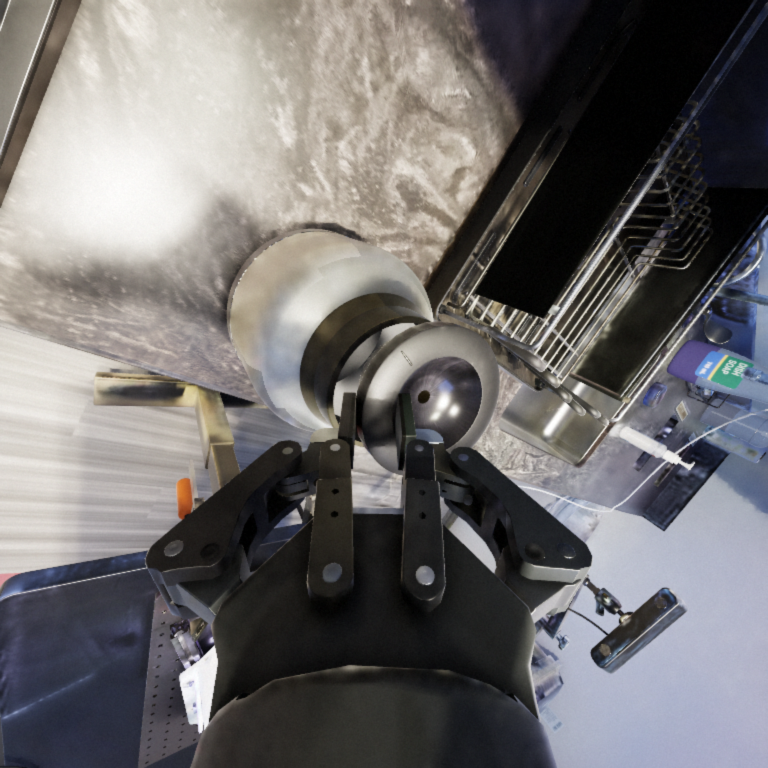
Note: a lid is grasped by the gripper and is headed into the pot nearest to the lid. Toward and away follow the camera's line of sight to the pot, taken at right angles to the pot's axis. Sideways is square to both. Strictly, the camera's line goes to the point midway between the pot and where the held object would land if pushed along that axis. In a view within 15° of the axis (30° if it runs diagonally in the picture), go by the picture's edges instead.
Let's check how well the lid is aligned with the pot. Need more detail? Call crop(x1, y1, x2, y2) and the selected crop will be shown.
crop(240, 250, 510, 520)
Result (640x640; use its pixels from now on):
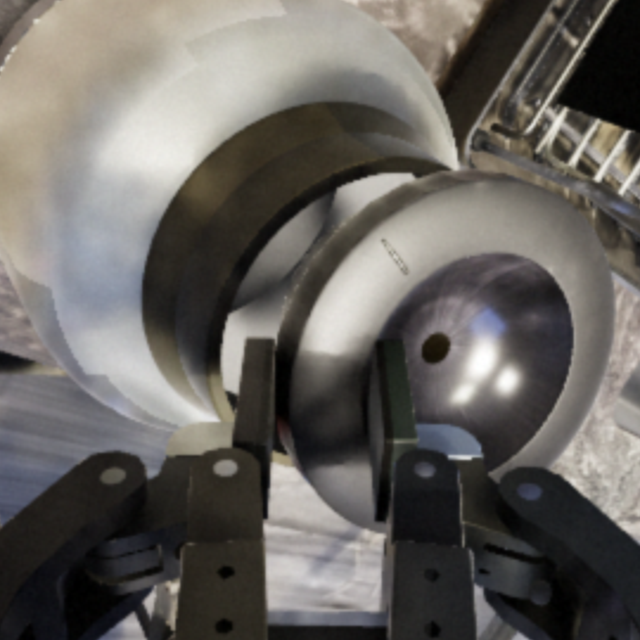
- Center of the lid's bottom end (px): (387, 314)
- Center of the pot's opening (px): (369, 326)
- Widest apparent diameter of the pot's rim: 321 px
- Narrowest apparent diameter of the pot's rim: 232 px
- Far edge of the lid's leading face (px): (454, 371)
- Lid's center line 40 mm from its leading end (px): (468, 370)
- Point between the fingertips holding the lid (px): (322, 371)
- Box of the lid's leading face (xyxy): [279, 199, 483, 419]
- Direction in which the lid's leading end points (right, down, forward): [-0.44, -0.33, 0.84]
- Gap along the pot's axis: 7.7 mm
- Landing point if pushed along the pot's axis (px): (372, 302)
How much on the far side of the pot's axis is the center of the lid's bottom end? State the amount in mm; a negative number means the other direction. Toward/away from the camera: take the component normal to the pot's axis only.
-5.2
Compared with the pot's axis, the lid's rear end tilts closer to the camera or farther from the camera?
Closer
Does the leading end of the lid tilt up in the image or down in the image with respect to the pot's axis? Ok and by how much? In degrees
Down, 2.7 degrees
